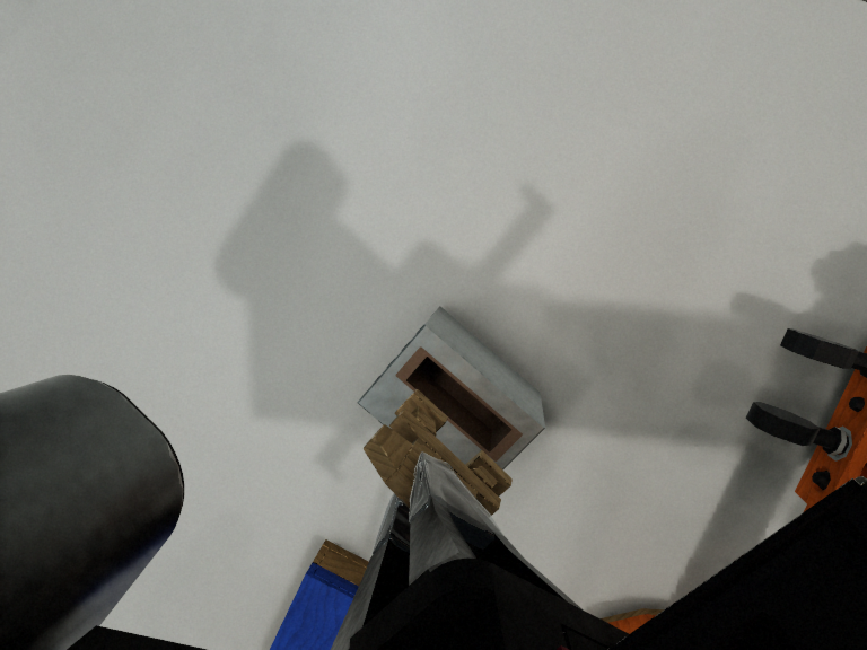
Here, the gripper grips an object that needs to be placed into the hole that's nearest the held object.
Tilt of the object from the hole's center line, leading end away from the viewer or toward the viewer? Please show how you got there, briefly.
If it were straight, the object would be seen about 24° from end-on
It's seen about 28° from end-on
Its rear end leans 28 - 24 = 4° away from the viewer, so its leading end points toward the viewer
=> Toward

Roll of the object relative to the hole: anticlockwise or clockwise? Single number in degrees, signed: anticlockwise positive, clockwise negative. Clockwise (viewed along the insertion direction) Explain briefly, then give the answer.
Across its leading end, its midline runs from x=407, y=398 to x=502, y=488
Matched to the hole, that would run from x=406, y=399 to x=503, y=486
So it's rolled about 2° clockwise
=> -2

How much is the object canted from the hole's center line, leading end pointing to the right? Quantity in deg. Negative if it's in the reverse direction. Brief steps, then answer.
Leading end at x=454, y=443
10 mm back along its center line: x=448, y=456
If it were straight, that would be at x=451, y=455
The difference has a component of 2.5 px to the left
At about 2.98 px/mm, that's 2.5 / 2.98 = 0.8 mm
Its rear end leans asin(0.8 / 10) = 5° that way, so its leading end points to the right
=> 5

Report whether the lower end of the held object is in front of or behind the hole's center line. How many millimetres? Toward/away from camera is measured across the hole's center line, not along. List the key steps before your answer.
Leading end at x=454, y=443, hole at x=458, y=404
Gap along the axis ≈ 52.3 mm
Pushed straight in, it lands at x=467, y=395
Its miss has a component of 10.8 px toward the viewer
Scale that way ≈ 2.11 px/mm
Offset = 10.8 / 2.11 = 5.1 mm
=> In front, 5.1 mm

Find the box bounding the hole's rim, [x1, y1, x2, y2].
[405, 356, 512, 452]

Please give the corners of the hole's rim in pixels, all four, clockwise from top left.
x=427, y=356, x=512, y=429, x=489, y=452, x=405, y=380

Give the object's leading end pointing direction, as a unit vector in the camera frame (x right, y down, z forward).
[0.24, -0.23, 0.94]

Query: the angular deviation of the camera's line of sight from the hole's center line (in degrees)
20°

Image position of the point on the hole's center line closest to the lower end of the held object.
x=444, y=454
